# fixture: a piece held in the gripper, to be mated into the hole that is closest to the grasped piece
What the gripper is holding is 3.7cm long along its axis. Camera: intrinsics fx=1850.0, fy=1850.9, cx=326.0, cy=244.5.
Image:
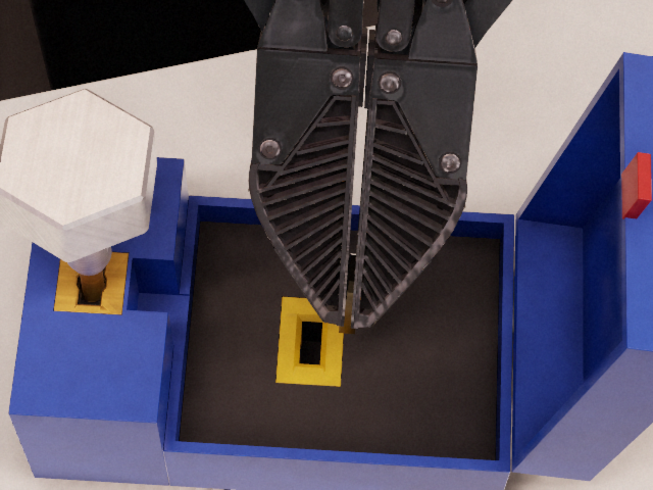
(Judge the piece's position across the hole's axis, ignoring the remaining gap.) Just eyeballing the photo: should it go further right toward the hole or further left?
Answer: It should go further left.

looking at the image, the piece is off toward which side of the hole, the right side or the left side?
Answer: the right side

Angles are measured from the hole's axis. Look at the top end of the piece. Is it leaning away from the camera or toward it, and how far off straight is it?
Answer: Toward the camera, 5 degrees

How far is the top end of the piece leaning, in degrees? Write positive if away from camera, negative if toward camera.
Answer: -5°

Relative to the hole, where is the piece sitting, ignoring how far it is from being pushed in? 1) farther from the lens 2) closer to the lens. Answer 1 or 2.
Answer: 1

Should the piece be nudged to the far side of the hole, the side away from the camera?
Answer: No
